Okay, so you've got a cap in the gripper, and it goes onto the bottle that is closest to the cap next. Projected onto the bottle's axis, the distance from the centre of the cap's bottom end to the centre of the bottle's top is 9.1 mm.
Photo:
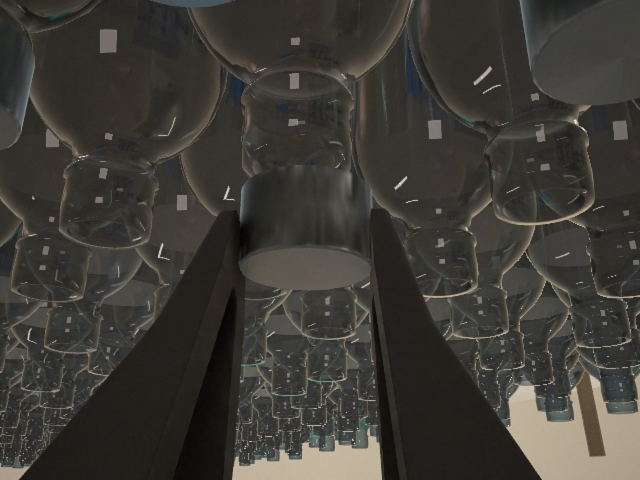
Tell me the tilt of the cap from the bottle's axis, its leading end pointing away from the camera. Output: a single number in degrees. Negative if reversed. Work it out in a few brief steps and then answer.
If it were straight, the cap would be seen about 64° from end-on
It's seen about 65° from end-on
Its back end leans 65 - 64 = 1° further from the camera, so its leading end points nearer to the camera
So: -1

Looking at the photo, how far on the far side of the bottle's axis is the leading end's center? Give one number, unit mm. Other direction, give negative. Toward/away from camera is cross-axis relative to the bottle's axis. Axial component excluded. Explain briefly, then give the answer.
Leading end at (306, 195), bottle at (296, 168)
Gap along the axis ≈ 9.1 mm
Pushed straight on, it lands at (307, 158)
Its miss has a component of 9.8 px nearer to the camera
Scale that way ≈ 2.2 px/mm
Offset = 9.8 / 2.2 = 4.5 mm
So: -4.5

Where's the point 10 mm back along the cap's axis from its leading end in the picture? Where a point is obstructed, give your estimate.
(306, 239)

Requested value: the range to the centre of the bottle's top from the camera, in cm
14.5 cm

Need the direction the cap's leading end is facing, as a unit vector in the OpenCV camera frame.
[0.00, -0.93, 0.37]

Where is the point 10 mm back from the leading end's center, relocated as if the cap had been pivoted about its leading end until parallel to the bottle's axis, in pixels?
(306, 239)

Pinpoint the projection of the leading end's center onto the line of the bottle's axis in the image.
(296, 204)
